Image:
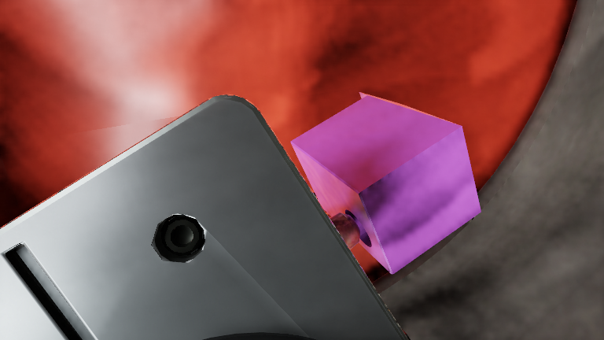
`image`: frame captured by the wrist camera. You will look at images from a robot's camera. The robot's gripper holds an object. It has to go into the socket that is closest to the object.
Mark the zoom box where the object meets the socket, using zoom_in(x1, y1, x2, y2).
zoom_in(310, 160, 410, 260)
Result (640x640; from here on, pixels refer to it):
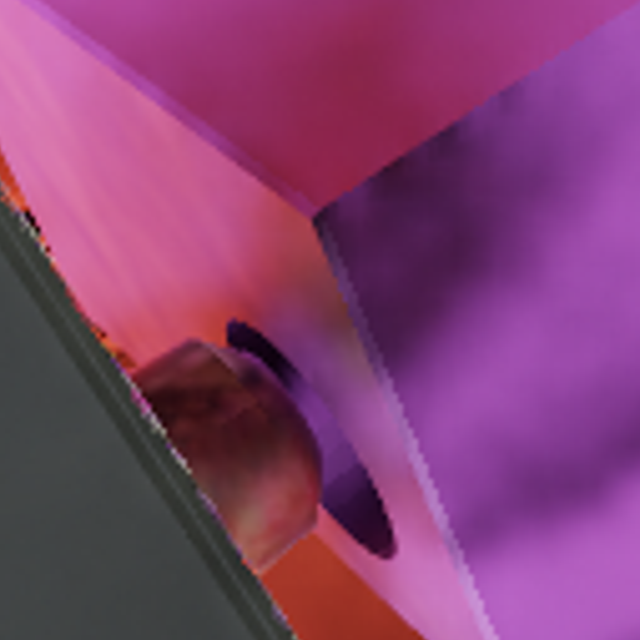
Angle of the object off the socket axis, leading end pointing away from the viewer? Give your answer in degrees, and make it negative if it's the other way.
-1
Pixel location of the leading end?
[292, 405]
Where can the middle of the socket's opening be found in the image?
[309, 439]
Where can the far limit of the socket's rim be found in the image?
[283, 455]
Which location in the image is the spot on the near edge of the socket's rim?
[337, 422]
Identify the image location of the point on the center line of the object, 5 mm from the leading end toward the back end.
[223, 451]
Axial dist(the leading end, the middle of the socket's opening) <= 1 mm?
yes
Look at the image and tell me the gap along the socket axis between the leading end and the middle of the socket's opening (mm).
0.1 mm
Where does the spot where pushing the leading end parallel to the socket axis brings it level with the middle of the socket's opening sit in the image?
[294, 404]
